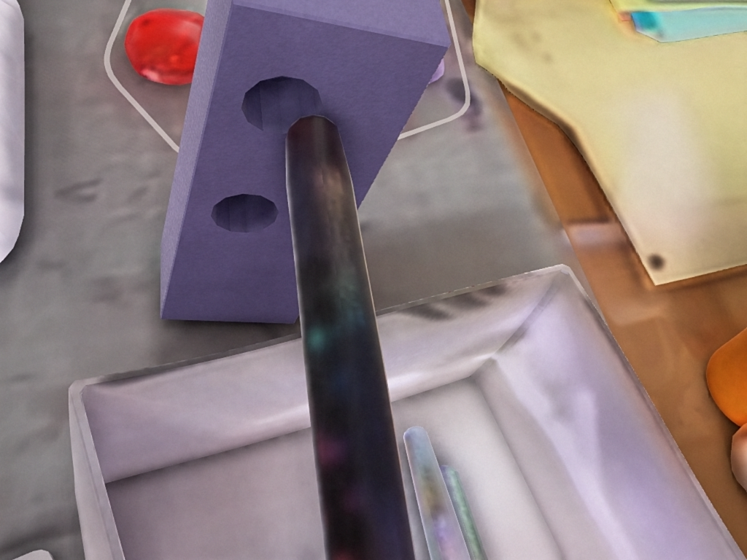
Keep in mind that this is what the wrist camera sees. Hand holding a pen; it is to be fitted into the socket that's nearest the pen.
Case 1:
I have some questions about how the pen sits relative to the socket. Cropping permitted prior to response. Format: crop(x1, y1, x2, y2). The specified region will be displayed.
crop(50, 0, 400, 350)
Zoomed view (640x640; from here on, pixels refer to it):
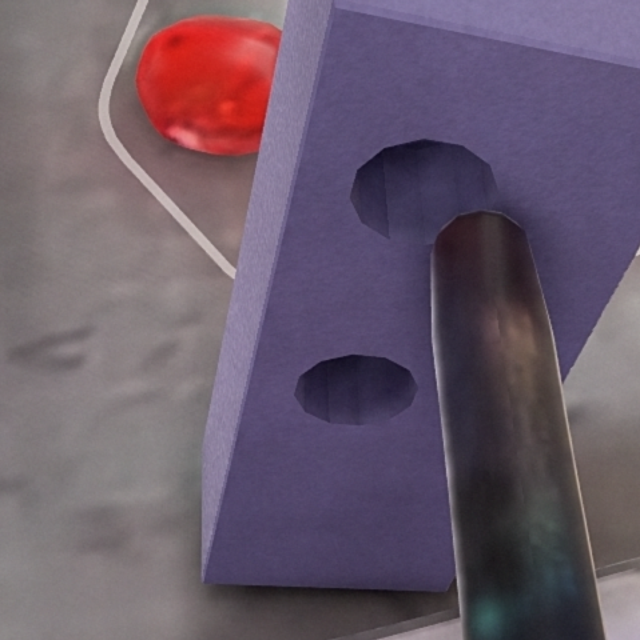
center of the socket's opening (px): (424, 194)
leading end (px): (478, 231)
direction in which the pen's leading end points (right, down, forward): [-0.15, -0.86, 0.49]
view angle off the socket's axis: 46 degrees
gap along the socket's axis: 0.0012 m
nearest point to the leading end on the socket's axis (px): (425, 203)
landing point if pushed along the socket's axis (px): (477, 221)
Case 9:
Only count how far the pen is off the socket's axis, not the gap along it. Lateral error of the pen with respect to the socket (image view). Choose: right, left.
Right
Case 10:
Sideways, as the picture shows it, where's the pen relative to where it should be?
Too far right
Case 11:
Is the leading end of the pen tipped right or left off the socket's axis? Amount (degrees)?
0 degrees
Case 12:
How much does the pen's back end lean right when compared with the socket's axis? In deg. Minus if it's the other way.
0
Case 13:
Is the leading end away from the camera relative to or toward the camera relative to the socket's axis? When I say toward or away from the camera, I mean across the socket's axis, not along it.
away
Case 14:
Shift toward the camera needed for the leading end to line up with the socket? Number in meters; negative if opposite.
+0.0045
